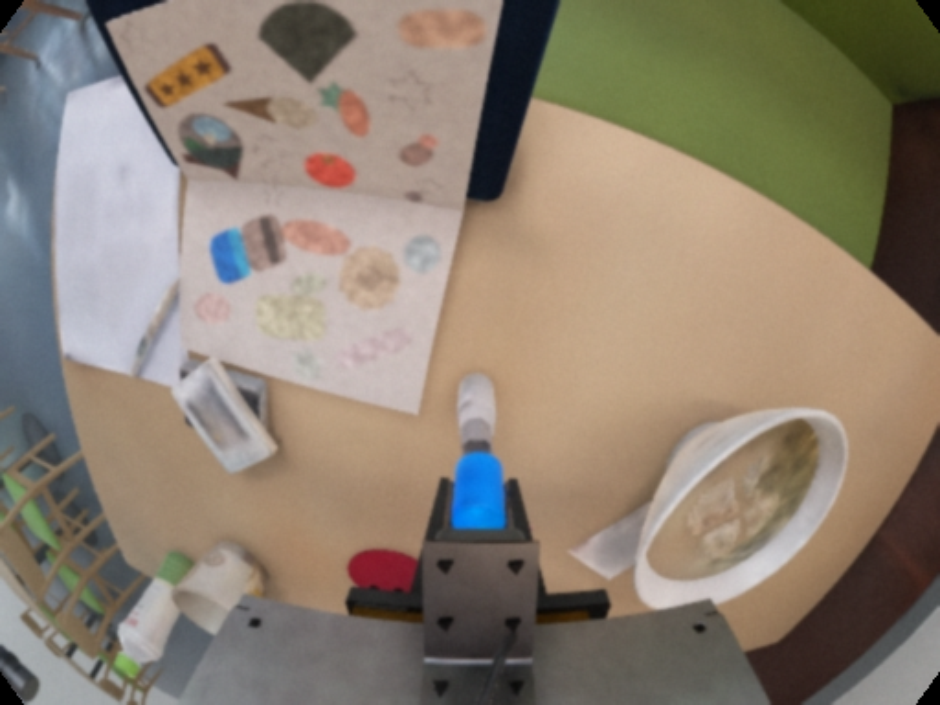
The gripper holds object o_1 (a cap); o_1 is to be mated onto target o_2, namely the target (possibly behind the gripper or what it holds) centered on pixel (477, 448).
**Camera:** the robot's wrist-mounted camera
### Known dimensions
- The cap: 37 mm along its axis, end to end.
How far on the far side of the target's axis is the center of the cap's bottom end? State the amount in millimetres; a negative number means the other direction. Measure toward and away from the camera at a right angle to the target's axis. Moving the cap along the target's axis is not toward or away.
-3
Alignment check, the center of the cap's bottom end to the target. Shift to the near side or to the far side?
far side
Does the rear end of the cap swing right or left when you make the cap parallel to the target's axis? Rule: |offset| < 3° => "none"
none
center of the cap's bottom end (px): (478,470)
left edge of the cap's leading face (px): (455,470)
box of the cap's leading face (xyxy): [455, 452, 502, 487]
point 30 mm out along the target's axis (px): (477,481)
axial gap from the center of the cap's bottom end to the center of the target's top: 24 mm
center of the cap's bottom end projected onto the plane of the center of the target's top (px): (478,444)
